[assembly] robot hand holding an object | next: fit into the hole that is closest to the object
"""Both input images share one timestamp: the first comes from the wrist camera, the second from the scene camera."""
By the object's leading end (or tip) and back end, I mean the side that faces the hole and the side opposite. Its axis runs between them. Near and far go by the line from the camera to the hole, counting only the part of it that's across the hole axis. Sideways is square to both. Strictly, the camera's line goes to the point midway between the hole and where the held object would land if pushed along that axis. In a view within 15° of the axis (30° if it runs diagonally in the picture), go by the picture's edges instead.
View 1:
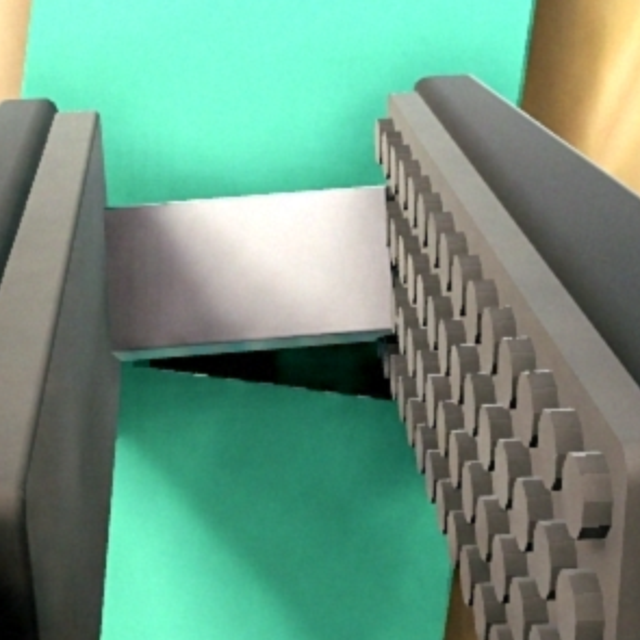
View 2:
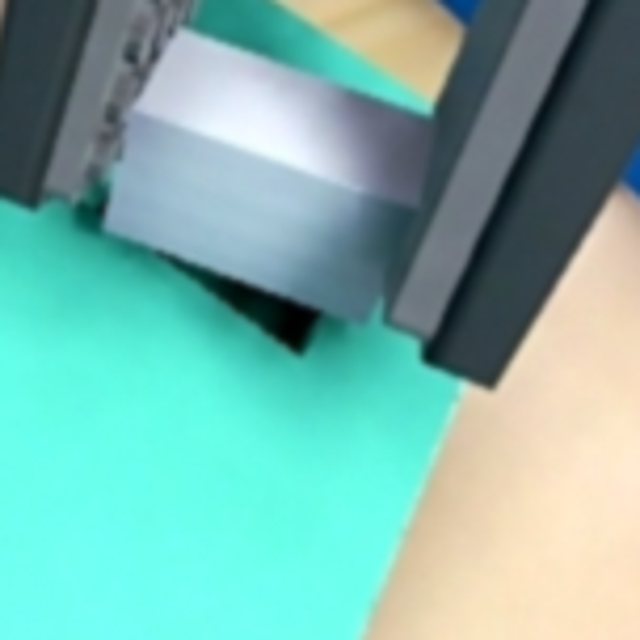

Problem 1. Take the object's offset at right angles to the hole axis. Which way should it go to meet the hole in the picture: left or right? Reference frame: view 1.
Right

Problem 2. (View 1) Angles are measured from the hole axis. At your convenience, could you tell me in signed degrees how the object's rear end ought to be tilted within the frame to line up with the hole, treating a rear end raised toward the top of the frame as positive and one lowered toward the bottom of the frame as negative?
-2°

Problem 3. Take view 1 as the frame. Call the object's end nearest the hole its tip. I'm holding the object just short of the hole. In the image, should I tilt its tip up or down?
Up

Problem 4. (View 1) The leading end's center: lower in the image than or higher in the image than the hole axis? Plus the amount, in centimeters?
Higher, 0.22 cm

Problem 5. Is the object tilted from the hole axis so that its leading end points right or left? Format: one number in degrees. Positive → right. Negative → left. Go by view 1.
-9

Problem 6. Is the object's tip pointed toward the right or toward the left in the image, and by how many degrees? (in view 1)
Toward the left, 9°

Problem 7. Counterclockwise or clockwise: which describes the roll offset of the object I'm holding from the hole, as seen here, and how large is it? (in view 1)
Counterclockwise, 12°.

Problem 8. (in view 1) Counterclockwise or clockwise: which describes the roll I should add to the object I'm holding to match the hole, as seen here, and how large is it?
Clockwise, 12°.
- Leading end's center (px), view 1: (242, 285)
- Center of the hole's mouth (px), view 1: (269, 315)
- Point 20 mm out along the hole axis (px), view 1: (237, 303)
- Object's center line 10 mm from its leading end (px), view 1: (246, 271)
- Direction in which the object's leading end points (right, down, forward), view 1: [-0.02, -0.04, 1.00]
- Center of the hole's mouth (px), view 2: (219, 236)
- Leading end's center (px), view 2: (249, 230)
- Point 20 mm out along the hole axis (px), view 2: (330, 50)
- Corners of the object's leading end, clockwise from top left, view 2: (145, 144), (386, 232), (365, 327), (102, 229)
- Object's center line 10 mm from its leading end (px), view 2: (284, 133)
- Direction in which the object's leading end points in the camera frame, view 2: [-0.20, 0.71, 0.67]
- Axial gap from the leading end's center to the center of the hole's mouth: 0.42 cm
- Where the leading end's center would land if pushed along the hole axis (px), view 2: (228, 264)
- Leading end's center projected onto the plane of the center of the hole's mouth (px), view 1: (249, 288)
